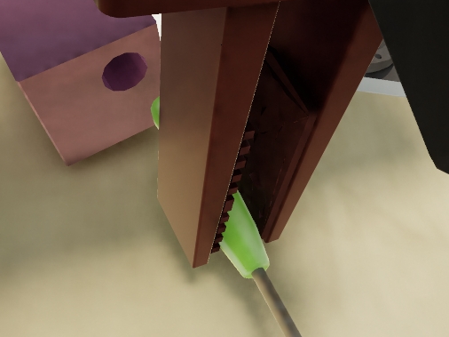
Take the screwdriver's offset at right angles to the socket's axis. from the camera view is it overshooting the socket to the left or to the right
to the right

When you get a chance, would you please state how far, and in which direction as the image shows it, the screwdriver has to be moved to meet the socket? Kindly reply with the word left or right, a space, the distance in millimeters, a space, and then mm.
left 4.2 mm

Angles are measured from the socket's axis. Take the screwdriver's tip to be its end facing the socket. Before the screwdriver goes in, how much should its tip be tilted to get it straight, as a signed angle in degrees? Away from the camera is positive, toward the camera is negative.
-4°

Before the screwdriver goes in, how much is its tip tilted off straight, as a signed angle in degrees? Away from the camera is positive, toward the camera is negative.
+4°

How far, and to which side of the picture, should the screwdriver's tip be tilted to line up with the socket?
4° to the left

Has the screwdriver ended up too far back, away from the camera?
Yes
